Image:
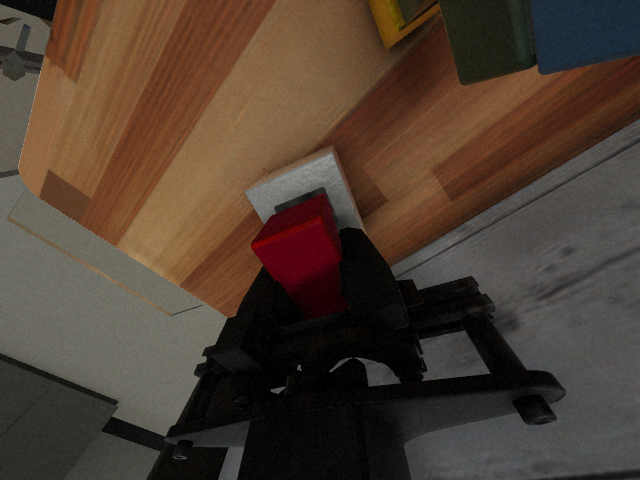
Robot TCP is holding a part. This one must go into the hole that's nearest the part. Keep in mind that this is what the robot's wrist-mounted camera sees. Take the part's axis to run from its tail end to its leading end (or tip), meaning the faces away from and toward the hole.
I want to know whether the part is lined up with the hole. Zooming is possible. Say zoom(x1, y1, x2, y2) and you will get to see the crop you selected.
zoom(240, 120, 440, 320)
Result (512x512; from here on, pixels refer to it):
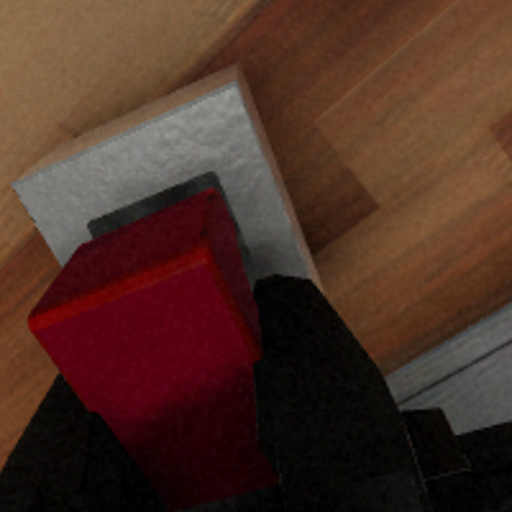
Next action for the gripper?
Move the part 2 mm to the left and 3 mm away from the viewer. Then slide it straight in.
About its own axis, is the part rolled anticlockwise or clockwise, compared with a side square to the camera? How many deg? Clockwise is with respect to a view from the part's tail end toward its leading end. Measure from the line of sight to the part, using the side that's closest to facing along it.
Anticlockwise, 29 degrees
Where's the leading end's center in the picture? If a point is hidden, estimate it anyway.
[209, 335]
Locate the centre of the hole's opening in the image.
[204, 311]
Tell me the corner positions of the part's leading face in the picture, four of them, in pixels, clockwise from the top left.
[77, 243], [216, 182], [322, 414], [205, 449]
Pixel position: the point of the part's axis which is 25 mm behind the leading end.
[202, 416]
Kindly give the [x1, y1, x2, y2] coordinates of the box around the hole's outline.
[84, 169, 307, 419]
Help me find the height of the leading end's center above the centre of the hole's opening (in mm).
14 mm
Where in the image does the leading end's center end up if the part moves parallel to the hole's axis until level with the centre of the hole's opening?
[213, 302]
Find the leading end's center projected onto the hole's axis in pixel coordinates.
[199, 344]
